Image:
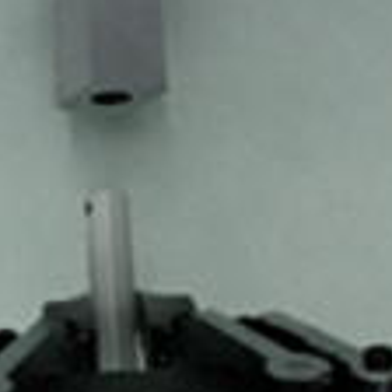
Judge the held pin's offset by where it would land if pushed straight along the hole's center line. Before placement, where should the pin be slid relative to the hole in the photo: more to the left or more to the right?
It should be slid more to the right.
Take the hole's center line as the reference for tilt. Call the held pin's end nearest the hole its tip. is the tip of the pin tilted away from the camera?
yes
